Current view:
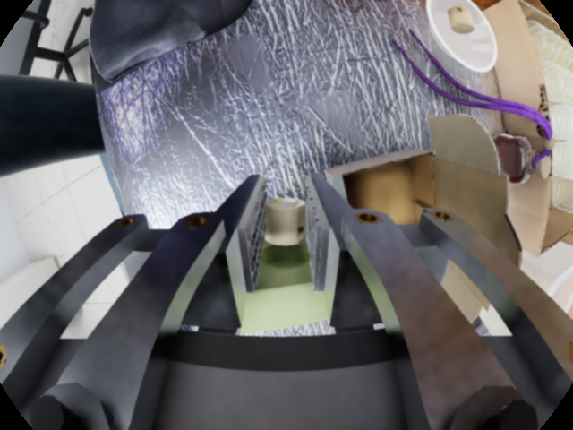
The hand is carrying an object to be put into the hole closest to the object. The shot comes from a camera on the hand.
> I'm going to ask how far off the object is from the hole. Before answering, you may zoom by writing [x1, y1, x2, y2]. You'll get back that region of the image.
[230, 180, 350, 300]
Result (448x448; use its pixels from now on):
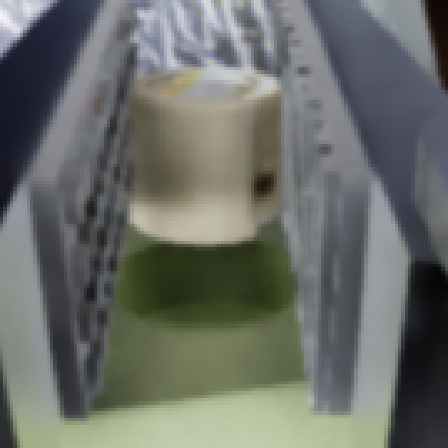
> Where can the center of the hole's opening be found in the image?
(207, 277)
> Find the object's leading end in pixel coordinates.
(206, 216)
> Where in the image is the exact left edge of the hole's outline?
(109, 280)
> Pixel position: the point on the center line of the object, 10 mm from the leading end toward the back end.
(205, 137)
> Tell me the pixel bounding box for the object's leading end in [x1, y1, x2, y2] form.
[127, 188, 284, 248]
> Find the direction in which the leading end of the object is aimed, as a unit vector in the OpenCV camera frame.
[0.00, 0.96, 0.29]
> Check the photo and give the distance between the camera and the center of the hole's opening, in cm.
10.2 cm
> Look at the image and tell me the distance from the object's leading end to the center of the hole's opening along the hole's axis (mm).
5.5
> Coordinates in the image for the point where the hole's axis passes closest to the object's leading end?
(206, 235)
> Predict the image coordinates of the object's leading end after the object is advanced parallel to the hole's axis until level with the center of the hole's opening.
(207, 256)
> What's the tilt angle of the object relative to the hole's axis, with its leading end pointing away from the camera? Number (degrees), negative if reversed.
-1
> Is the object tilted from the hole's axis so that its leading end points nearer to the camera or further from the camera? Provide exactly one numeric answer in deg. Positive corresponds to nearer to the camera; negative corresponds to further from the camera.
1
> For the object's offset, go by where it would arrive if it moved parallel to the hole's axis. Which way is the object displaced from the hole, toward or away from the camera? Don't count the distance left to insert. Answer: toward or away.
away
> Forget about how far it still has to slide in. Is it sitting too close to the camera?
No
